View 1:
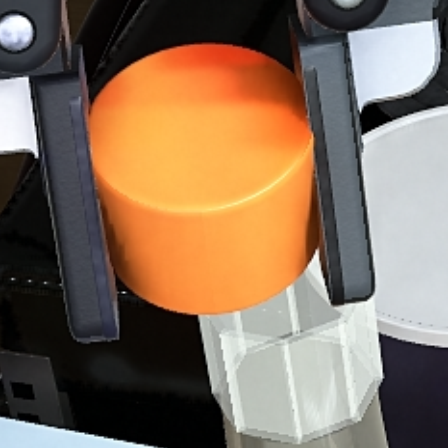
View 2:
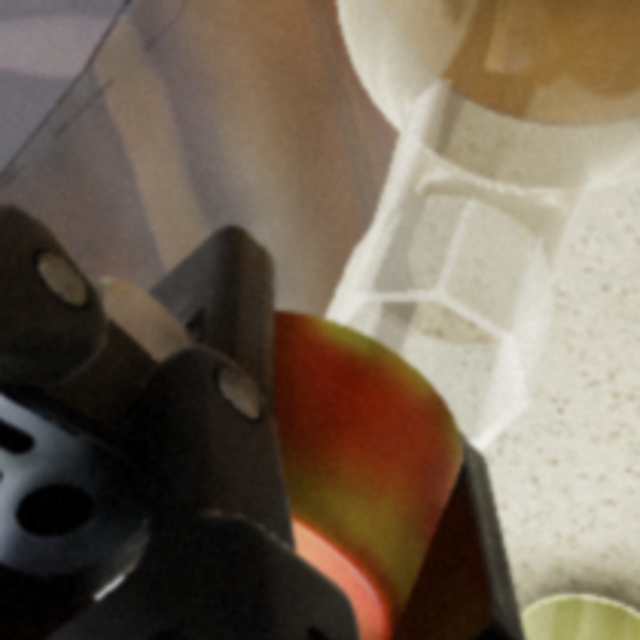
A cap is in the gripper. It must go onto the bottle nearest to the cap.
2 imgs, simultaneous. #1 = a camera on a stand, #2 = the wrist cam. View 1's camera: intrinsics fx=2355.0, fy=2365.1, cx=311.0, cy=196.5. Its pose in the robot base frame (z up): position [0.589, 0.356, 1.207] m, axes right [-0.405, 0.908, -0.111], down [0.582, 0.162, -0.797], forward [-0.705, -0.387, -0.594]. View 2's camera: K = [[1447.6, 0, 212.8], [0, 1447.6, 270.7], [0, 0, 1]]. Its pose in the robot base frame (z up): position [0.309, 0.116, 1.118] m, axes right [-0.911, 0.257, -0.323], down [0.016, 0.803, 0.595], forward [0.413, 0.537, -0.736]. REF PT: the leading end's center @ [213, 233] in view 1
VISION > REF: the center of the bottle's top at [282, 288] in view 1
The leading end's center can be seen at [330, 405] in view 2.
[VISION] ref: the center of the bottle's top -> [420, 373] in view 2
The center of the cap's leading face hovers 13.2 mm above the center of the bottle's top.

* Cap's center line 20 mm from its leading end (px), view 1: [200, 136]
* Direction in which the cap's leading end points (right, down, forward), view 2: [0.43, -0.69, 0.58]
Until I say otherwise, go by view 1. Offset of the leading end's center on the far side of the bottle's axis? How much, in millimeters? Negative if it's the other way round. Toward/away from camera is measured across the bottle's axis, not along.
-1.8
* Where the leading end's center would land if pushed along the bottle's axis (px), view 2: [360, 330]
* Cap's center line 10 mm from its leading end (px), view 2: [293, 476]
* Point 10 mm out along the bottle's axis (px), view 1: [274, 233]
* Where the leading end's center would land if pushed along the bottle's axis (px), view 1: [226, 305]
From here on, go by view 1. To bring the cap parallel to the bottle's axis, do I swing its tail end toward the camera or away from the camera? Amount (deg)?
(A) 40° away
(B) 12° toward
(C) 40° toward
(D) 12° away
D
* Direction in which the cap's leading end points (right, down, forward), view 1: [0.06, 0.66, 0.75]
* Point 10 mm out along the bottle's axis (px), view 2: [401, 431]
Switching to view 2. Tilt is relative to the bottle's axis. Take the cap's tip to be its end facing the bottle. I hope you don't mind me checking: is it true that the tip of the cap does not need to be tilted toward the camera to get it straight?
Yes
